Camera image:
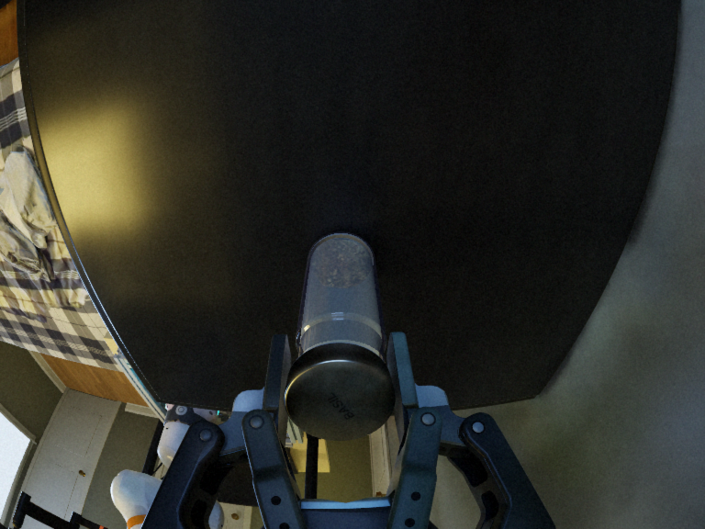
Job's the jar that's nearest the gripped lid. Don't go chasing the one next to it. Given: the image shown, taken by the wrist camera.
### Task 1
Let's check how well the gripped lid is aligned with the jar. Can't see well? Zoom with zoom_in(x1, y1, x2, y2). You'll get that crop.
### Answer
zoom_in(220, 290, 380, 450)
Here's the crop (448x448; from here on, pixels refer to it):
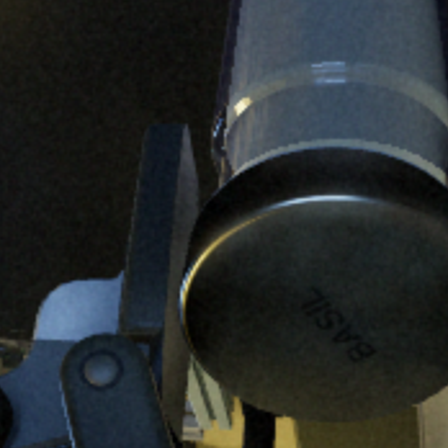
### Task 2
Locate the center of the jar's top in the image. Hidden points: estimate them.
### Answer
[339, 163]
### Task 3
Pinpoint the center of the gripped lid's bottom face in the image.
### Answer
[333, 265]
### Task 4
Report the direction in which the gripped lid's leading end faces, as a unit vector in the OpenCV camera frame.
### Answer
[-0.05, -0.30, 0.95]
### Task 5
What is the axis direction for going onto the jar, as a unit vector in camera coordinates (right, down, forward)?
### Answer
[-0.03, -0.57, 0.82]
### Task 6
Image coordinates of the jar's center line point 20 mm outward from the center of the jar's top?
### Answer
[339, 260]
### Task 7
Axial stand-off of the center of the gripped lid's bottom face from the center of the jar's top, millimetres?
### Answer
20.8 mm
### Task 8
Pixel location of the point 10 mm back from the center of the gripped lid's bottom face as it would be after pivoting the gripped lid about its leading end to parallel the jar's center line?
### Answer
[333, 320]
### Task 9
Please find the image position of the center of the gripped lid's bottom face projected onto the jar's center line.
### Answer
[339, 264]
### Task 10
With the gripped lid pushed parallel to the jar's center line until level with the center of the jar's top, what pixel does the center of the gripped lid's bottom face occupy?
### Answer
[333, 164]
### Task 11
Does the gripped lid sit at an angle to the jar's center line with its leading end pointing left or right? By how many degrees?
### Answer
Left, 1°
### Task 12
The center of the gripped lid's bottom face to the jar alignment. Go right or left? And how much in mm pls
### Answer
Right, 0.9 mm
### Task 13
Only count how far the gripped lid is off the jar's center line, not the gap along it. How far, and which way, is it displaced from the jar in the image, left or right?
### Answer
0.9 mm left
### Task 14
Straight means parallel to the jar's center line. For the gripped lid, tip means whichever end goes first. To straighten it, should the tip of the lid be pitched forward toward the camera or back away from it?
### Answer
The tip should be pitched forward toward the camera.
